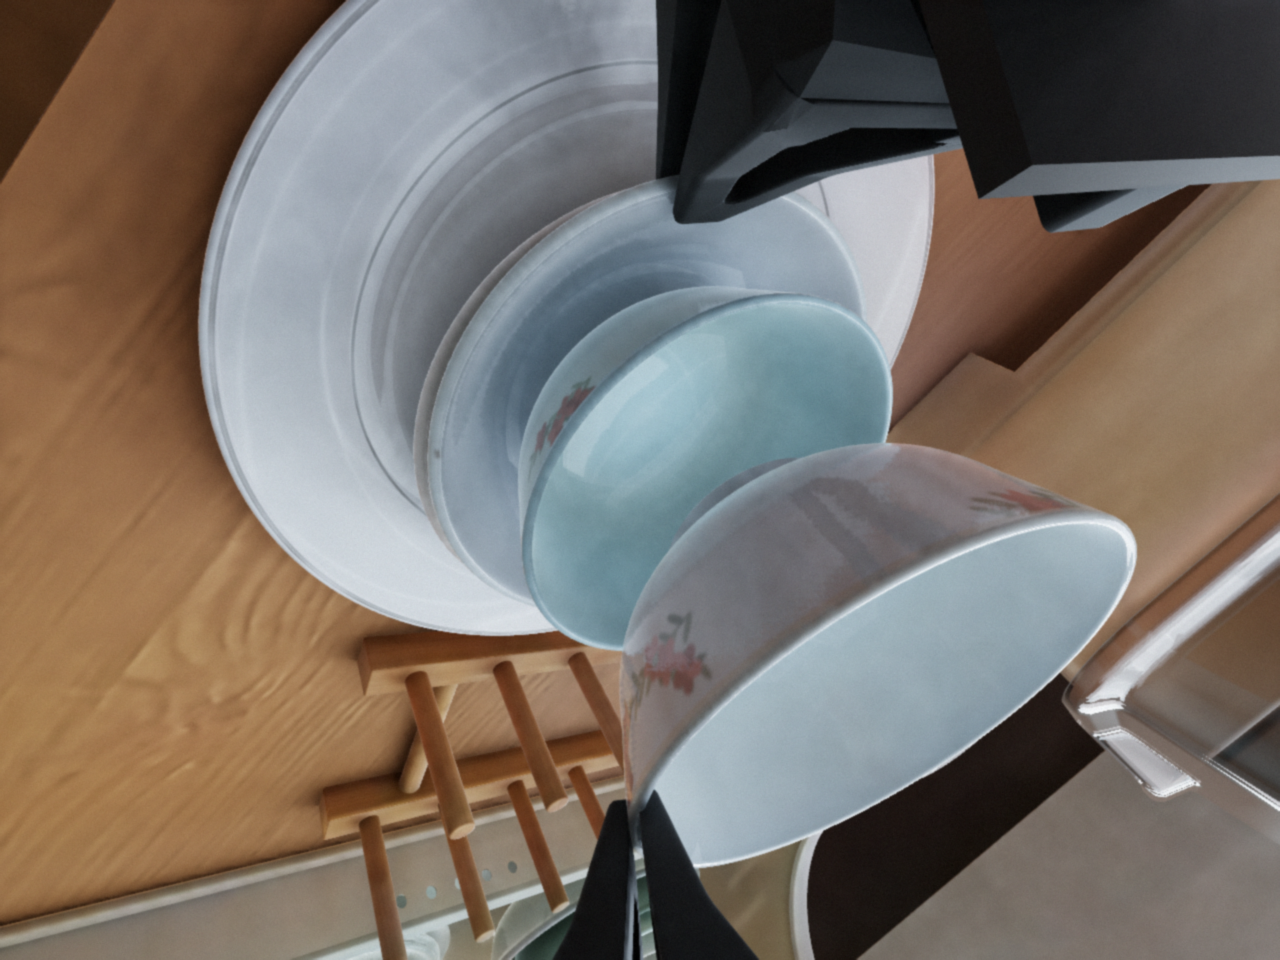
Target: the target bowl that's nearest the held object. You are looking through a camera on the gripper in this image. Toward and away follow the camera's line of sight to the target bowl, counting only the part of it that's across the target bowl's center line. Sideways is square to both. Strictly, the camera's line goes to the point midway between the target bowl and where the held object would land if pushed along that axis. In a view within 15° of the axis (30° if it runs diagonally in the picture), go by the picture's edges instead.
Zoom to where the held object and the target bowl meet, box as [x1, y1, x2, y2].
[210, 30, 950, 770]
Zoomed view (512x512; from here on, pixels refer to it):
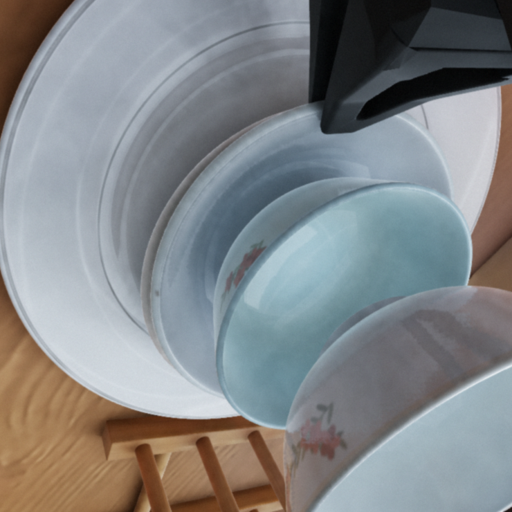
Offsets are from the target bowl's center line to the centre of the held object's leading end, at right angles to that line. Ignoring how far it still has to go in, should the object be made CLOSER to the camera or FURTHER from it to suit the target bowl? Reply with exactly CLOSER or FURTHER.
CLOSER
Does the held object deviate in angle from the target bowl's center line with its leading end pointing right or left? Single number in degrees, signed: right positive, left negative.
5
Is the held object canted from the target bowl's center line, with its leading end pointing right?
Yes
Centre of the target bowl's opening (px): [356, 323]
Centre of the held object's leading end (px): [376, 347]
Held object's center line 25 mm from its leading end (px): [411, 396]
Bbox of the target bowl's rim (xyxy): [224, 190, 468, 421]
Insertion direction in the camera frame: [-0.45, -0.58, 0.67]
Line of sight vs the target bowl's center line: 54°
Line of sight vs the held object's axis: 57°
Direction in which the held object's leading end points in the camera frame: [-0.37, -0.63, 0.68]
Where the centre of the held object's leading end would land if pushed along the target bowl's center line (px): [360, 329]
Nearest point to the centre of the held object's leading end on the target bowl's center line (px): [372, 341]
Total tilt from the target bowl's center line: 5°
